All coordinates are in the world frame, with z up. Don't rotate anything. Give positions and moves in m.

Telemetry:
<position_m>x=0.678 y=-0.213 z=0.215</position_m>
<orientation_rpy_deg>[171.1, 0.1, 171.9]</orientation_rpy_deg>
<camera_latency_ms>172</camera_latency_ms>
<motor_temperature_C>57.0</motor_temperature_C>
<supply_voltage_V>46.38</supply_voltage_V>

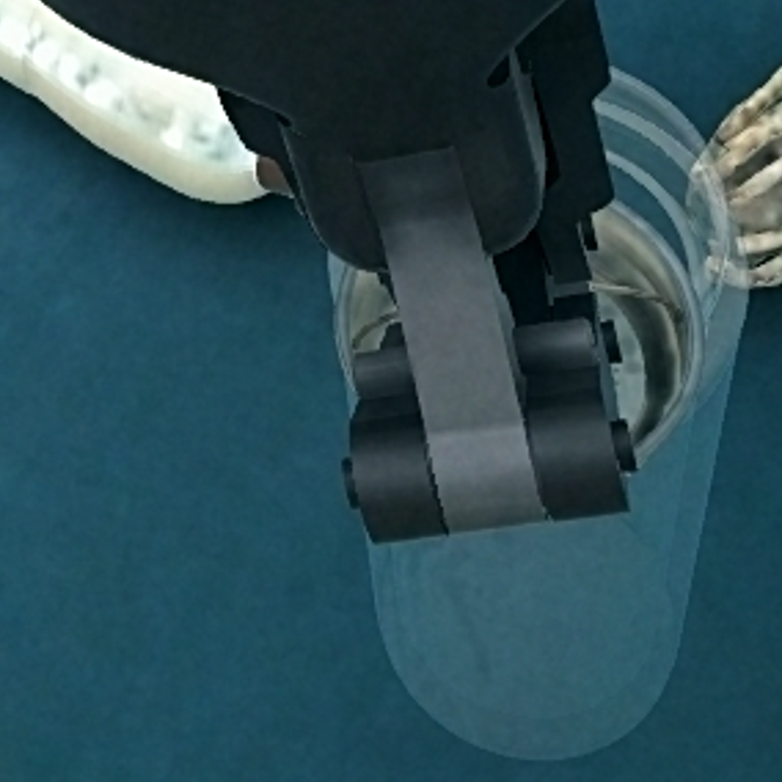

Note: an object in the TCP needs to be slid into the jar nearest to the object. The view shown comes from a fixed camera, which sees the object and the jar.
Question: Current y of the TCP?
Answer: -0.213 m
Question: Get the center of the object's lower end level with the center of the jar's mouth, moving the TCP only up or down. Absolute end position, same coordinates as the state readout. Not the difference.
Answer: x=0.678 y=-0.213 z=0.212
